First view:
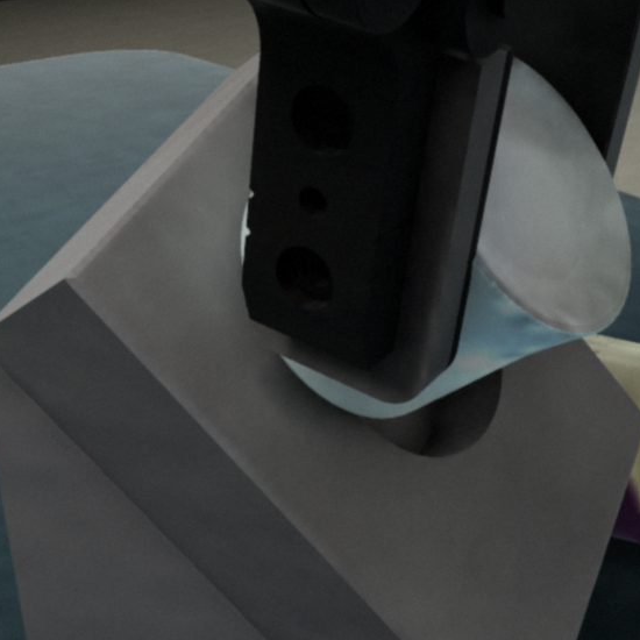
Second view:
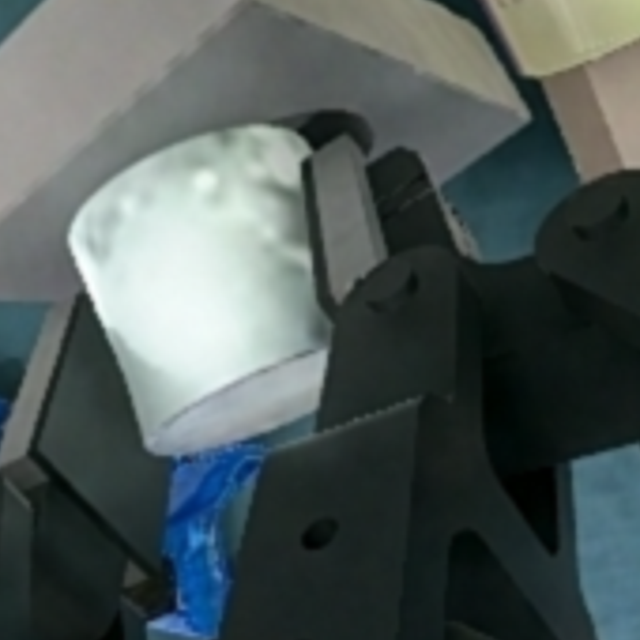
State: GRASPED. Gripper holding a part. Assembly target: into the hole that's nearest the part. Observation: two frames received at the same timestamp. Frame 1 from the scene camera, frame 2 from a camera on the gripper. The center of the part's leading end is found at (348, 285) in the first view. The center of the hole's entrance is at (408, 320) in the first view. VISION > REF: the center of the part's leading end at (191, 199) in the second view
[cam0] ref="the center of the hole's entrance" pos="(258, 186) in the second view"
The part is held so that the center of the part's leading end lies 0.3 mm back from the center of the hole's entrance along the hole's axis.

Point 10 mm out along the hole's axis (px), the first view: (466, 293)
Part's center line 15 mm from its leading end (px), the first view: (436, 238)
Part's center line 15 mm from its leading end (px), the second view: (233, 297)
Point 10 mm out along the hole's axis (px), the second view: (286, 248)
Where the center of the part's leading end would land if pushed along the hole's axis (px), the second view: (190, 197)
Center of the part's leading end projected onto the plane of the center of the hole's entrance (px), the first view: (346, 286)
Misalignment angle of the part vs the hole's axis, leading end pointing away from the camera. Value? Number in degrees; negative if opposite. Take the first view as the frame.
-1
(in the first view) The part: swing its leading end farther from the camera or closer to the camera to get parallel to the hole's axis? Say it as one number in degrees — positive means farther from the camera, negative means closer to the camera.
1
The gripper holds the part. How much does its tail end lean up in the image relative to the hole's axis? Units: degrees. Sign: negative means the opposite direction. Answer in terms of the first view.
1
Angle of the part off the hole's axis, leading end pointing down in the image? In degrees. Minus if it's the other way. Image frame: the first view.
1
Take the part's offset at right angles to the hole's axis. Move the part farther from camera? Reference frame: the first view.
Yes
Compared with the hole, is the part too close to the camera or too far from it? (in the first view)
Too close
